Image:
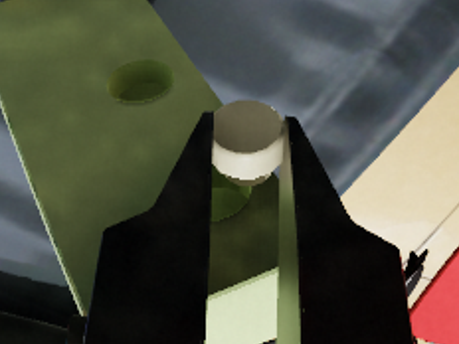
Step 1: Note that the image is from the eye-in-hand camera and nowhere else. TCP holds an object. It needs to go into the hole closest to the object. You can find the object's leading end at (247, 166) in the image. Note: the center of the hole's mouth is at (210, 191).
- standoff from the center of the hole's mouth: 6 mm
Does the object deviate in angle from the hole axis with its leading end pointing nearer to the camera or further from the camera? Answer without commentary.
further
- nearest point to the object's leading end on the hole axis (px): (205, 167)
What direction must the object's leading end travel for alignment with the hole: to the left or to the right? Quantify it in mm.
left, 7 mm
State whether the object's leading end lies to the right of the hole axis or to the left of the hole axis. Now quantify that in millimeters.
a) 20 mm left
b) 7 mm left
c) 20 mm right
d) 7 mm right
d
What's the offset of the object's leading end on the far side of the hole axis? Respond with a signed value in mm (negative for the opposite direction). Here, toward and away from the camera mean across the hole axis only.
-1
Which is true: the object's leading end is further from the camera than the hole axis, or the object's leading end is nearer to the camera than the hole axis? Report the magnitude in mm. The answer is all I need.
nearer, 1 mm
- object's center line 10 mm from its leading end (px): (245, 126)
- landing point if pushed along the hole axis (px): (250, 190)
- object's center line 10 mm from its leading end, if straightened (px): (241, 119)
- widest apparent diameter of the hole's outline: 82 px
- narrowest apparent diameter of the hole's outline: 58 px
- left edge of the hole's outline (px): (168, 197)
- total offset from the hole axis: 7 mm
